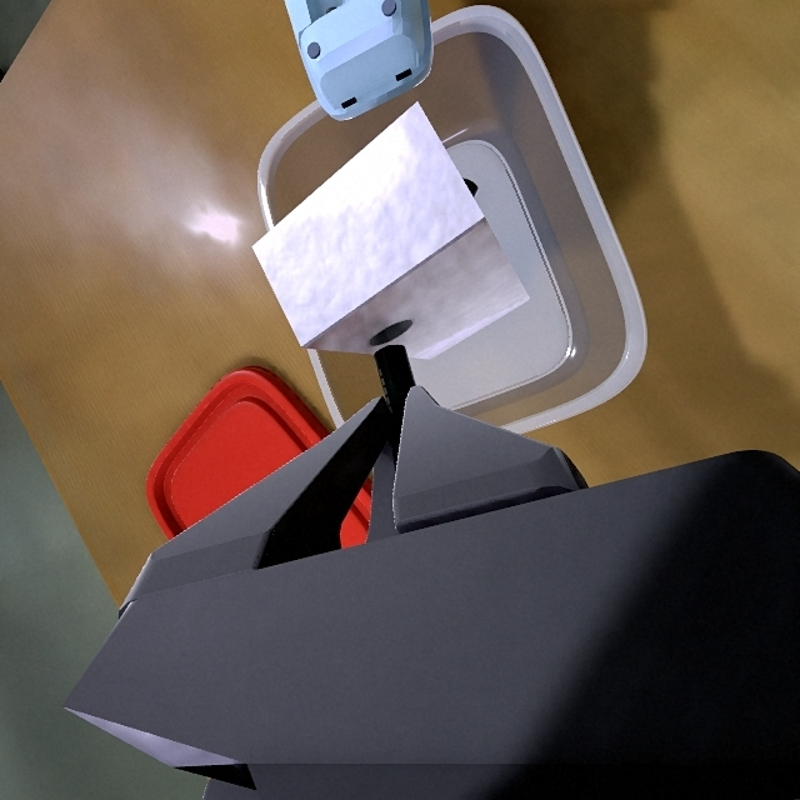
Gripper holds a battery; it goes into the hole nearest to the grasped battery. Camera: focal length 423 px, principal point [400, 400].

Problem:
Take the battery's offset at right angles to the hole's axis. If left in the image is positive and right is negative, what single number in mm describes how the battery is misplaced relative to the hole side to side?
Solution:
+2.6 mm

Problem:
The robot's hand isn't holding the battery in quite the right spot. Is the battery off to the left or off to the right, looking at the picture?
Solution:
It's off to the left.

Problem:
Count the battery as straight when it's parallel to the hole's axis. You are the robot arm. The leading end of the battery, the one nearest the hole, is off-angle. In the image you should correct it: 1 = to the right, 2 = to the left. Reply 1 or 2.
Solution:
2

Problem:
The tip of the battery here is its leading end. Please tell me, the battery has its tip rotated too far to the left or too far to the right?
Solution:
Too far to the right.

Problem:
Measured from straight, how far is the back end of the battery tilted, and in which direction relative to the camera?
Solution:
5°, toward the camera
